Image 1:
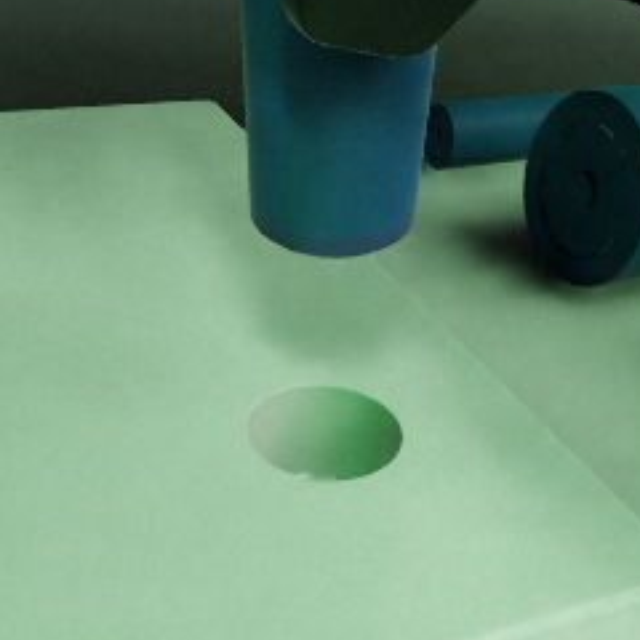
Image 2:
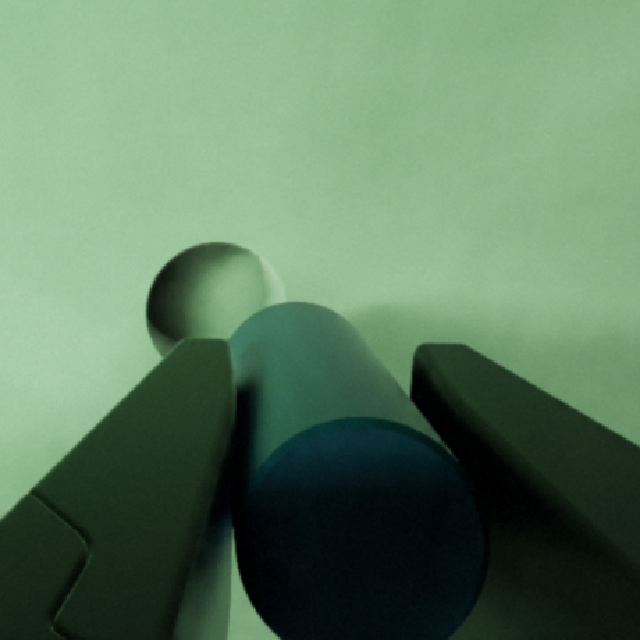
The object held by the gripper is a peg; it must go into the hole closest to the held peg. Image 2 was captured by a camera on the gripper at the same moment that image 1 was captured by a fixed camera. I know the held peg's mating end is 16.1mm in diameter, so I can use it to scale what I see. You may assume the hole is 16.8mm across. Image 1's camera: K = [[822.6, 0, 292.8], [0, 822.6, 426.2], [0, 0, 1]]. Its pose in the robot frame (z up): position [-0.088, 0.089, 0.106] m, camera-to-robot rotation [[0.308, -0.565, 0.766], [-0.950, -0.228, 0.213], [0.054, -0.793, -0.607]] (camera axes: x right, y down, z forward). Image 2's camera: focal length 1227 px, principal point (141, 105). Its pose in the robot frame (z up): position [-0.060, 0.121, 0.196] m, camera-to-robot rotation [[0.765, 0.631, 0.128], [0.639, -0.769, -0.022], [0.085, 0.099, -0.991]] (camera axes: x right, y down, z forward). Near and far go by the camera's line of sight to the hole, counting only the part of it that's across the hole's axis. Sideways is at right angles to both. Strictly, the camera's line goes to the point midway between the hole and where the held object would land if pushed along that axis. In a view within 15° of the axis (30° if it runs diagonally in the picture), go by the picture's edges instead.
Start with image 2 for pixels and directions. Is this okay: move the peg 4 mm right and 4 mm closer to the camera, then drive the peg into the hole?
Not yet. That move goes the wrong way. Swing the peg's rear end 3° right and 9° farther from the camera, pivoting on its leading end. Shift the peg 4 mm left and 4 mm closer to the camera. Then guide it straight in.
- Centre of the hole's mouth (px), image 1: (324, 428)
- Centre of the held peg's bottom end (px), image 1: (332, 213)
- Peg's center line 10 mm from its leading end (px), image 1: (336, 114)
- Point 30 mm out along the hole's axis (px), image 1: (351, 154)
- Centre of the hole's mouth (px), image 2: (216, 311)
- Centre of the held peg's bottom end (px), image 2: (296, 378)
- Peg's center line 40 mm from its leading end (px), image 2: (345, 503)
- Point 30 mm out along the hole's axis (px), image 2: (261, 393)
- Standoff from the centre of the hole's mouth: 22 mm
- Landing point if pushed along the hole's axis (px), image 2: (257, 319)
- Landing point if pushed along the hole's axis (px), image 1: (315, 400)

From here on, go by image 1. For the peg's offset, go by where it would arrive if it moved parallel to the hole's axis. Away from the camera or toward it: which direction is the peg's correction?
Toward the camera.

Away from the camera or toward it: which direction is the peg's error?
Away from the camera.

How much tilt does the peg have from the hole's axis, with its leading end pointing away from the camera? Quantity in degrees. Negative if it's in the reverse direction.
+9

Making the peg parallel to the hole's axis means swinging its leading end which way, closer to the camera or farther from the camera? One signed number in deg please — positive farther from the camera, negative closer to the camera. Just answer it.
-9
